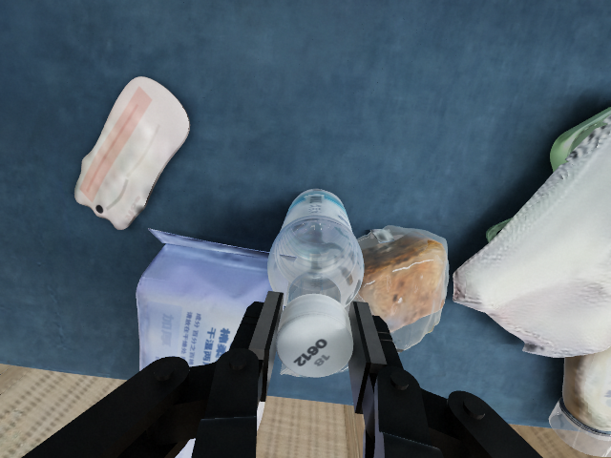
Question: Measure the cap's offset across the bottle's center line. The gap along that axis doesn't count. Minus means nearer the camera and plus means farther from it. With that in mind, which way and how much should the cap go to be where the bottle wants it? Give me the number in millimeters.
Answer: -2.3 mm
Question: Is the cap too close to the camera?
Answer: No.
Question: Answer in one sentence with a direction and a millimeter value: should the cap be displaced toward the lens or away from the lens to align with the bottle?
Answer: It should be displaced 2.3 mm toward the lens.
